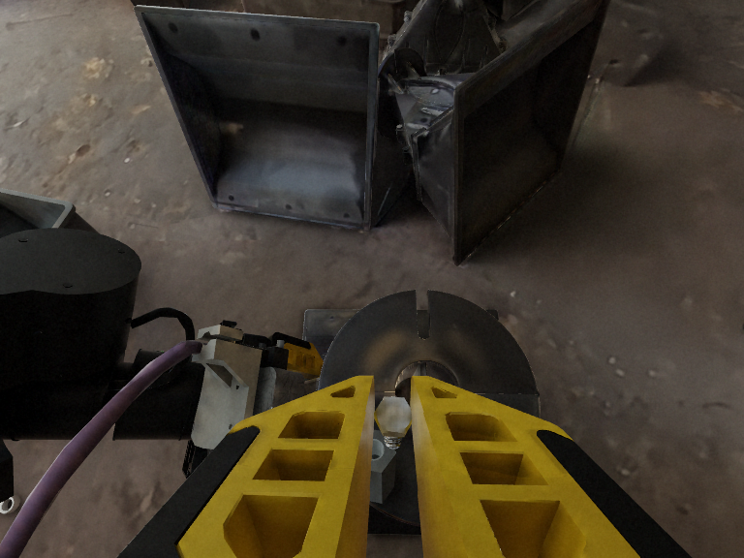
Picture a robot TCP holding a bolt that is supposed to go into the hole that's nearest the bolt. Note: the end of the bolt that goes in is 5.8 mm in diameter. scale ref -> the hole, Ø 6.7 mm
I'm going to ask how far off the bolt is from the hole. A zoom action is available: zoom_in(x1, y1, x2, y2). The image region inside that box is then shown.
zoom_in(320, 380, 470, 530)
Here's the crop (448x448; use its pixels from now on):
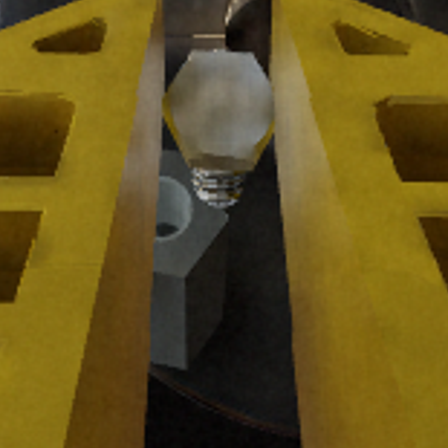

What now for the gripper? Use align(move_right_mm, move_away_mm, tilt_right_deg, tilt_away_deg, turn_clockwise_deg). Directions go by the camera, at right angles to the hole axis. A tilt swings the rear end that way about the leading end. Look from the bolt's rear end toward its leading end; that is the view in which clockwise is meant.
align(-6.8, 3.3, 1, 5, 0)

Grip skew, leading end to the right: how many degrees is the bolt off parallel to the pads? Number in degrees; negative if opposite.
0.1

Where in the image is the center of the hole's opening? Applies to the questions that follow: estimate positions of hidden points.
[161, 208]

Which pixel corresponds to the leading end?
[219, 180]

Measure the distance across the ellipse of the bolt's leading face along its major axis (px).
57 px

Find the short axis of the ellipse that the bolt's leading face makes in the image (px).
53 px

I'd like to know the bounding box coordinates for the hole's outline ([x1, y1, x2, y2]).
[134, 180, 188, 236]

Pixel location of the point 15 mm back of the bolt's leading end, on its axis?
[220, 134]

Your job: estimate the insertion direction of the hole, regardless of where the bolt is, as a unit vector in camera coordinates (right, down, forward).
[0.02, 0.74, 0.68]

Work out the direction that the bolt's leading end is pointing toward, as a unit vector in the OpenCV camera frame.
[0.04, 0.67, 0.74]

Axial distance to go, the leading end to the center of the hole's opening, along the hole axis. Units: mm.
17 mm
